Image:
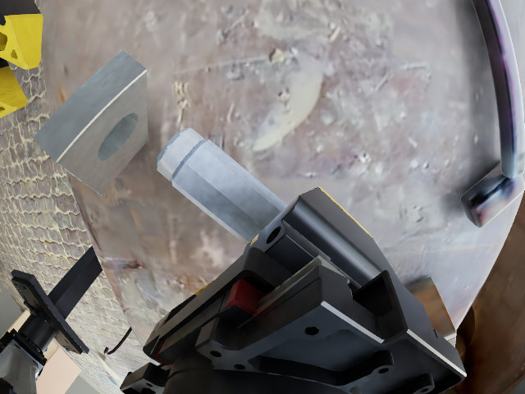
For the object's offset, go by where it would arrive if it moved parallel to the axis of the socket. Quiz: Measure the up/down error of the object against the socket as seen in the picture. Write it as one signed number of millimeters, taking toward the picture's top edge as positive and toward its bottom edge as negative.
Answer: +14.6 mm
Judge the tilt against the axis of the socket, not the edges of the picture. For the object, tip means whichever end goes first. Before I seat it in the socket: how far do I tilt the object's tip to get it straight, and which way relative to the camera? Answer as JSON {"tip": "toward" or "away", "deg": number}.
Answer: {"tip": "toward", "deg": 4}
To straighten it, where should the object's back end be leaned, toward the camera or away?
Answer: It should be leaned away from the camera.
